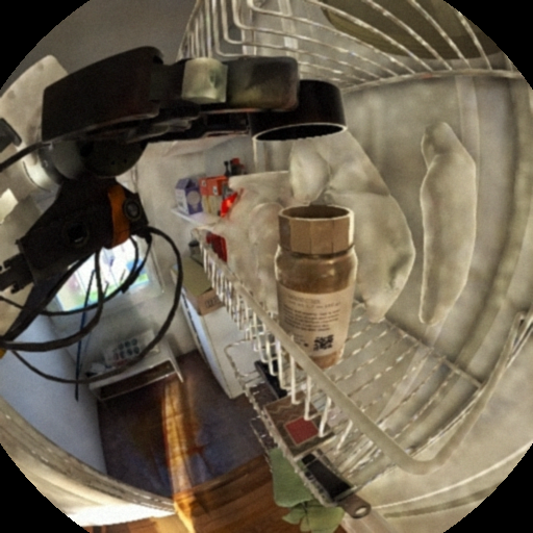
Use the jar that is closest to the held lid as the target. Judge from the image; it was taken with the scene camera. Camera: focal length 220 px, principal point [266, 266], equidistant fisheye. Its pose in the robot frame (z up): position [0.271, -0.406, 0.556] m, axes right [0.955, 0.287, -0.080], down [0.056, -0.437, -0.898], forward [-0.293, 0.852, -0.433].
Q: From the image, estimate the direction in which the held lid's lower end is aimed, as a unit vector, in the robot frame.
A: [0.07, 0.00, -1.00]
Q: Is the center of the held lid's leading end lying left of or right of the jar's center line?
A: left
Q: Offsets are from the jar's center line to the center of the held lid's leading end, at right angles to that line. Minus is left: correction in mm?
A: 6.0 mm
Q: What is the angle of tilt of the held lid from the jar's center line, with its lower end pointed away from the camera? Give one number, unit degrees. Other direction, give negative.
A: -1
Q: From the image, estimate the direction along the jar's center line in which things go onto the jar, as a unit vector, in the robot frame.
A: [0.00, 0.00, -1.00]
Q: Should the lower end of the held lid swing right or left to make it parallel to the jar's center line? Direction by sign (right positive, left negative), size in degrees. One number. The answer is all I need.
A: -4
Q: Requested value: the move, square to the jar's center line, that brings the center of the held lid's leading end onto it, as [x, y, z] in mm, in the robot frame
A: [5.4, 5.7, 0.0]
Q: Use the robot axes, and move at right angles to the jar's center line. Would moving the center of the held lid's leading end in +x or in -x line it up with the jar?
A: +x
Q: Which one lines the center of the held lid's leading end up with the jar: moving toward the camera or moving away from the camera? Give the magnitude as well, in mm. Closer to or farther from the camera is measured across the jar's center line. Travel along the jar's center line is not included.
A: Hard to tell from this view: somewhere between 1.0 mm away and 13.0 mm away. A closer look or another angle would help.
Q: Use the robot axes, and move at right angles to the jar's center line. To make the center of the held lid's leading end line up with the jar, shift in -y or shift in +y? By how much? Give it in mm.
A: Can't tell exactly from this view: somewhere between 1.0 mm -y and 10.0 mm +y. A closer look or another angle would help.
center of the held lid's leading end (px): [299, 133]
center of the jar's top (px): [315, 210]
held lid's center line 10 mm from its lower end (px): [296, 113]
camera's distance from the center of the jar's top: 11.4 cm
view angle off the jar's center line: 78 degrees
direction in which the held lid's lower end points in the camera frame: [0.15, 0.90, 0.41]
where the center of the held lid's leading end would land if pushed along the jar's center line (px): [303, 213]
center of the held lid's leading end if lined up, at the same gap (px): [312, 134]
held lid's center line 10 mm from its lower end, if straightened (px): [297, 113]
